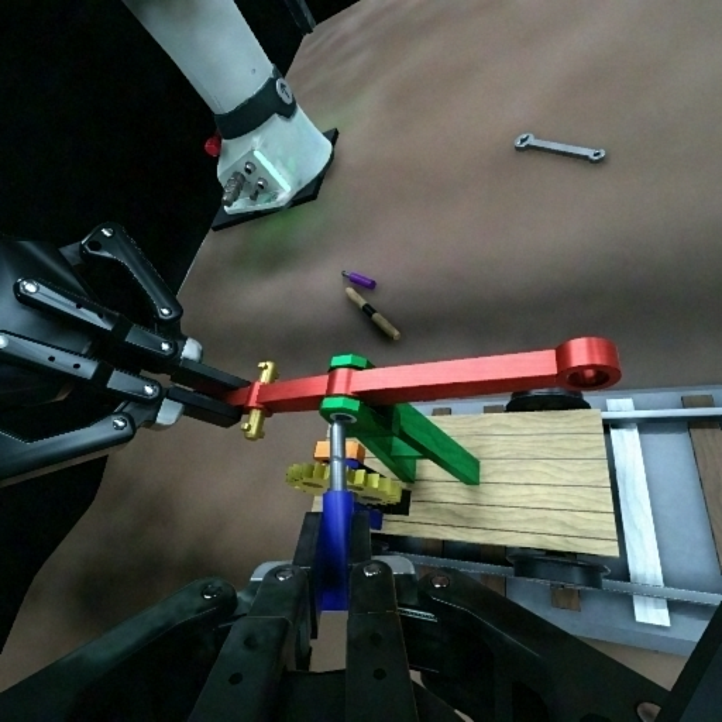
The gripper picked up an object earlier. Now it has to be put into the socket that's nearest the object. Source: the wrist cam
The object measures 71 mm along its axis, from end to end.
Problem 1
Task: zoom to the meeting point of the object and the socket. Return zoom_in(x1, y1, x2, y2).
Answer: zoom_in(260, 360, 410, 510)
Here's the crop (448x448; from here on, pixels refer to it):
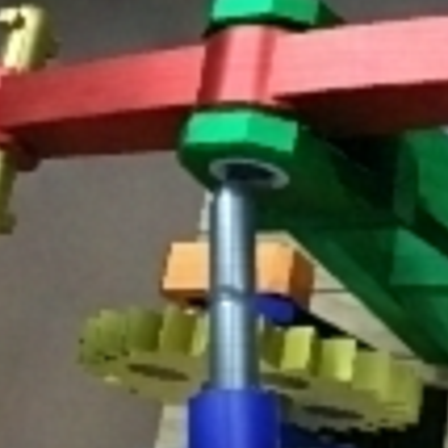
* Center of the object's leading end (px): (232,184)
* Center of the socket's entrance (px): (248,173)
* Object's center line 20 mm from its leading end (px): (233,316)
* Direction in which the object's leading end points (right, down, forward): [-0.04, -0.85, 0.53]
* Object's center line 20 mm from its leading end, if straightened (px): (207,317)
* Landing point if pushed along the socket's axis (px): (234,174)
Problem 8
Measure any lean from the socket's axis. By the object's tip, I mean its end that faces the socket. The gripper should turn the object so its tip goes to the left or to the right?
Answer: So the tip goes to the right.
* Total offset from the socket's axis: 2.8 mm
